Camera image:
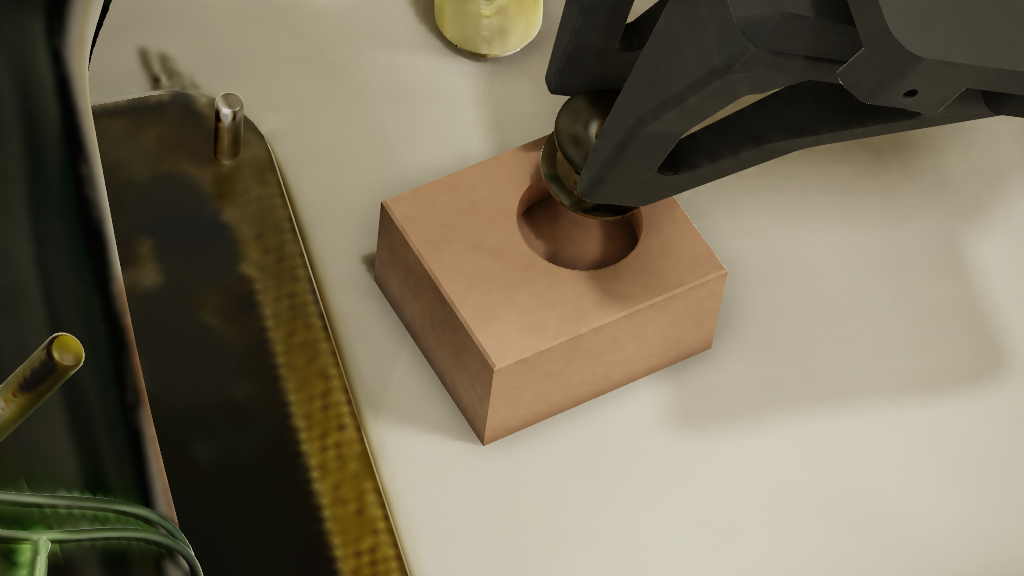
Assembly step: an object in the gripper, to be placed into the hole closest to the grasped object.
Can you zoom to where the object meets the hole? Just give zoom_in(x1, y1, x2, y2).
zoom_in(450, 120, 740, 410)
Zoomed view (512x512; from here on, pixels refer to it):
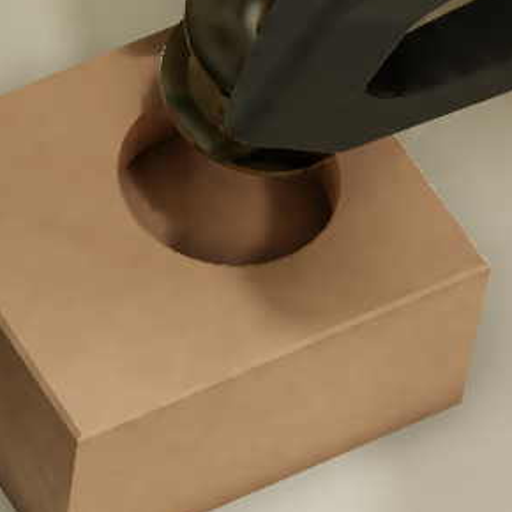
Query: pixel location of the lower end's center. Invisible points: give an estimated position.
(258, 88)
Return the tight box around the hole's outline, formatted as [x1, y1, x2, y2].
[117, 85, 340, 265]
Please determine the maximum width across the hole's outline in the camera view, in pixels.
226
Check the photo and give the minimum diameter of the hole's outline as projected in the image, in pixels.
178
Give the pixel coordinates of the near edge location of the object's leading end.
(243, 173)
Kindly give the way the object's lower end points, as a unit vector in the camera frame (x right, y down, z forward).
[-0.22, 0.49, 0.84]
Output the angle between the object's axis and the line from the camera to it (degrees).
34
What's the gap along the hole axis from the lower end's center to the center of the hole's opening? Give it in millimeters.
9.2 mm
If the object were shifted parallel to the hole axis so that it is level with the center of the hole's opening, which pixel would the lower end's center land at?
(249, 144)
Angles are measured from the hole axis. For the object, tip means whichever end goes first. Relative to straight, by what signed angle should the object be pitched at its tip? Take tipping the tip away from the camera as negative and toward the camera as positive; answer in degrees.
+5°
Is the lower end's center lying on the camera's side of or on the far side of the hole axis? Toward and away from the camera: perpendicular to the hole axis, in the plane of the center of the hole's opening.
far side
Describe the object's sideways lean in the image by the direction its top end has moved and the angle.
Right, 9°
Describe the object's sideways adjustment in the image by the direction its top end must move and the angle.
Left, 9°
